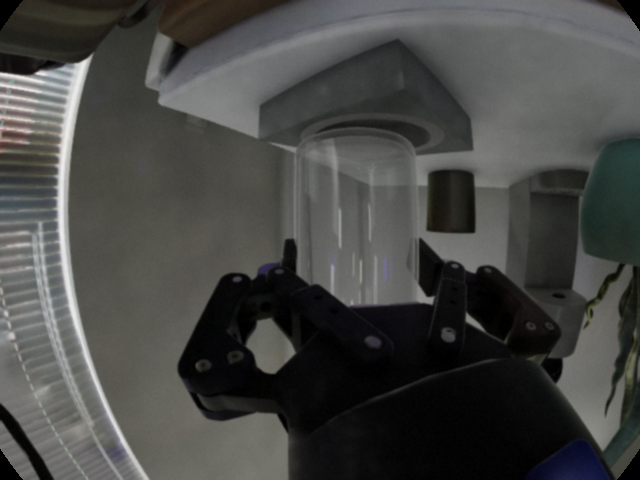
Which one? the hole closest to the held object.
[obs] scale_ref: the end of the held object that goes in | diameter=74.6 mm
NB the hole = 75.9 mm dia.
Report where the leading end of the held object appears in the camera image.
x=354, y=146
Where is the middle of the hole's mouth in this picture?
x=372, y=139
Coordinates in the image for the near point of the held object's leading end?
x=351, y=125
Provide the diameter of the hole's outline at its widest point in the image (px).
117 px
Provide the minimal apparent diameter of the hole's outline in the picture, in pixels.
33 px
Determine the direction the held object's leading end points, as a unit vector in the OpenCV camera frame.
[-0.01, -1.00, -0.03]
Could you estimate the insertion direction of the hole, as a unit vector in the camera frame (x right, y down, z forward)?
[0.00, -1.00, -0.10]
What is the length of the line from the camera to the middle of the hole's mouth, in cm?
17.6 cm
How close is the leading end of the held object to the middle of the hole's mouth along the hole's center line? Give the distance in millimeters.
6.6 mm
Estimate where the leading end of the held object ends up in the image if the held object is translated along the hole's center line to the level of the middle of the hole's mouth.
x=354, y=136
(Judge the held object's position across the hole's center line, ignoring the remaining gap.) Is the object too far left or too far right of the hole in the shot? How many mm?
Left, 11.5 mm
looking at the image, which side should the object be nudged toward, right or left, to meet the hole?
right
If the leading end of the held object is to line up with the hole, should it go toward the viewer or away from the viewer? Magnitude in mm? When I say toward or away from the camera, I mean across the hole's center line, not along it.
Unclear from this view: somewhere between 1.0 mm toward and 10.0 mm away. I'd look again from closer, or from another side.
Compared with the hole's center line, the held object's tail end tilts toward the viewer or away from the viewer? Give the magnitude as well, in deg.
Toward, 4°
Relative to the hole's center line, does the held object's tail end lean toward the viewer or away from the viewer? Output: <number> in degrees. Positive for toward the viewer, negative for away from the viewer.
4
